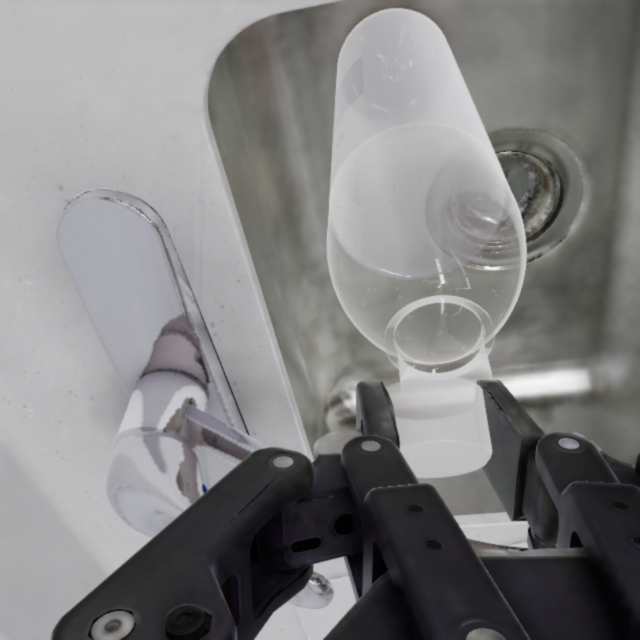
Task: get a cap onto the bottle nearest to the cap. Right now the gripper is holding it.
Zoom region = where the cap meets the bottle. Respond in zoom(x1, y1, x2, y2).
zoom(300, 250, 570, 520)
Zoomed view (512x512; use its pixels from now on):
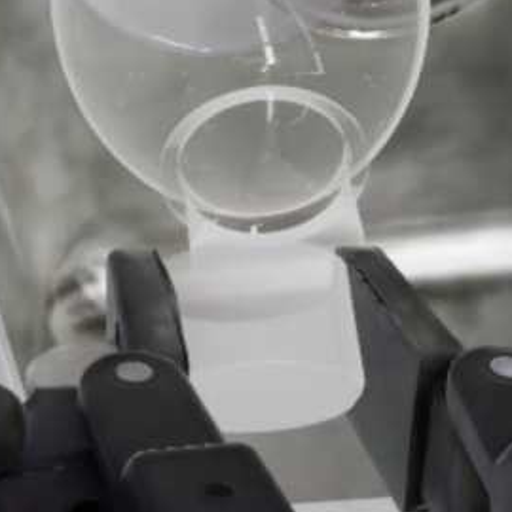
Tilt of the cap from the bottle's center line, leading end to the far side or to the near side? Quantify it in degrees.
19° to the near side
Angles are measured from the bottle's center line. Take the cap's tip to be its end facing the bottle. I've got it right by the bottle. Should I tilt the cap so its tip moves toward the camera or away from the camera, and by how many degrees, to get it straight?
Tip away from the camera, 19°
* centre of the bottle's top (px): (264, 176)
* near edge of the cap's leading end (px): (235, 239)
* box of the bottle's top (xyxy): [160, 93, 369, 249]
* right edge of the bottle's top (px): (370, 161)
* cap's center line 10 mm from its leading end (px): (251, 348)
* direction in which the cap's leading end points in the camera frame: [-0.01, -0.85, 0.52]
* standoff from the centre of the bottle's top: 23 mm
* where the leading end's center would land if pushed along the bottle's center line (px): (230, 179)
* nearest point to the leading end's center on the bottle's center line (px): (281, 279)
